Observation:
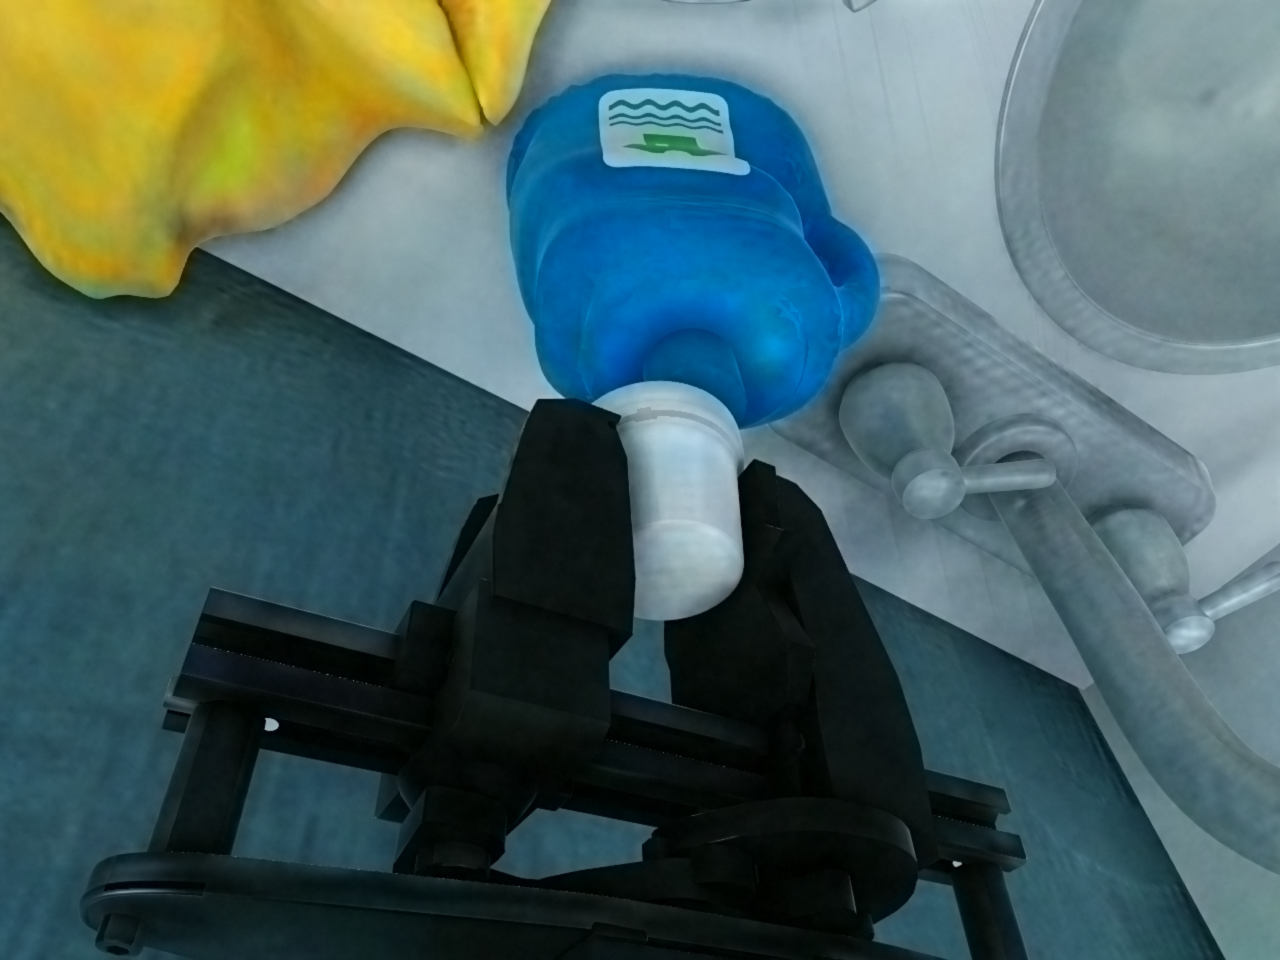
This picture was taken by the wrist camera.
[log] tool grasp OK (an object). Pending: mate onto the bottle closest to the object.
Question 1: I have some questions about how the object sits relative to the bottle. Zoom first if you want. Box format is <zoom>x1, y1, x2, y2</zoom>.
<zoom>520, 280, 840, 600</zoom>
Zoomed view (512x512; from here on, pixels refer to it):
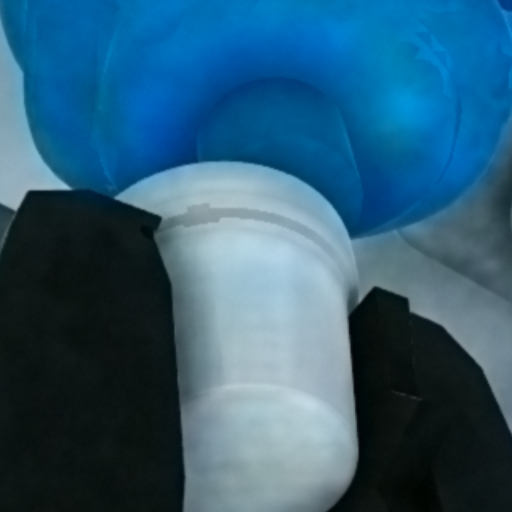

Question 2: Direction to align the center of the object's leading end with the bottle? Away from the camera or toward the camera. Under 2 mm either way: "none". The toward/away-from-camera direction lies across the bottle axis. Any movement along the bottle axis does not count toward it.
away

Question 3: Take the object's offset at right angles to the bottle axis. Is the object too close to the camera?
Yes.

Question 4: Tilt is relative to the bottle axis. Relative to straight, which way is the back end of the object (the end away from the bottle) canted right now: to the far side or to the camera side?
Far side

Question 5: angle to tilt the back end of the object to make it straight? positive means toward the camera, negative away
+7°

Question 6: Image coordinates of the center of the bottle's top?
(284, 207)

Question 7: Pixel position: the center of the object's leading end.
(212, 269)

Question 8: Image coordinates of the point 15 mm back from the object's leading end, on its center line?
(228, 390)

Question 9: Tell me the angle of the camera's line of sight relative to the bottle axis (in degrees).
33

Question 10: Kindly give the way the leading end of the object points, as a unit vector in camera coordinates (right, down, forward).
[-0.08, -0.69, 0.72]

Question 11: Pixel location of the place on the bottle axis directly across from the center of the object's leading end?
(298, 281)

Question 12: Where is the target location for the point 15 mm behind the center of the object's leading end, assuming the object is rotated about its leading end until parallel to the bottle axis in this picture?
(224, 373)

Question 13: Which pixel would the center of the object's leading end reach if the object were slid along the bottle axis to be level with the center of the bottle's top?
(204, 195)
